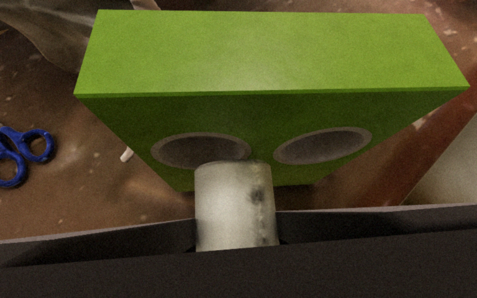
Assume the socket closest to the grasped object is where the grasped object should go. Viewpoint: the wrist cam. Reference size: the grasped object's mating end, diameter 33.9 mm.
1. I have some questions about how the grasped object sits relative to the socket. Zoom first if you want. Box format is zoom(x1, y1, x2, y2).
zoom(120, 40, 340, 260)
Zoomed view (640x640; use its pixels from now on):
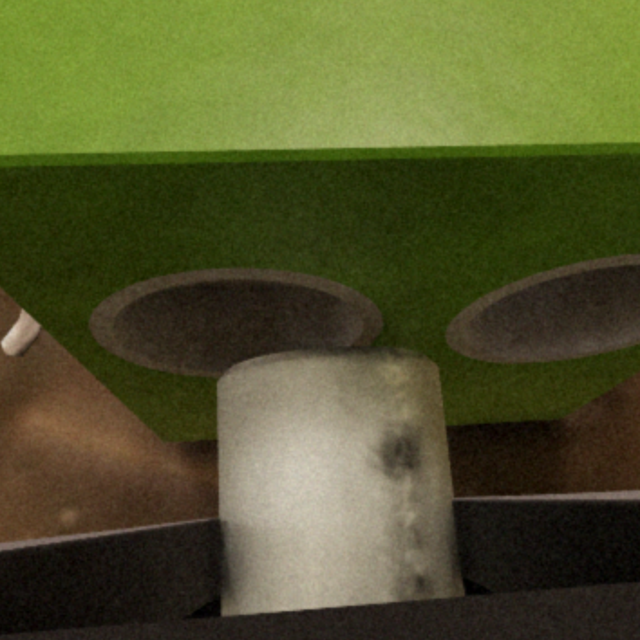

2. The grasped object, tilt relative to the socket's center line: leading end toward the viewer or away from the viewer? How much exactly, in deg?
8° toward
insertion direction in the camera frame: [-0.07, -0.92, 0.39]

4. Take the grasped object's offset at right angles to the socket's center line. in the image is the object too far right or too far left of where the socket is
too far right

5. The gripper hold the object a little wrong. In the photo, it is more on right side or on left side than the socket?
Right side
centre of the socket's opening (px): (242, 334)
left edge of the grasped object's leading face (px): (217, 375)
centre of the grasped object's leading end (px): (327, 368)
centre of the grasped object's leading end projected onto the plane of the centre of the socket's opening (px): (326, 350)

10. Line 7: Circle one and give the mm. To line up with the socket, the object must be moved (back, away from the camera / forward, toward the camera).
Forward, toward the camera, 8.0 mm

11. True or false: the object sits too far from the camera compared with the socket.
True
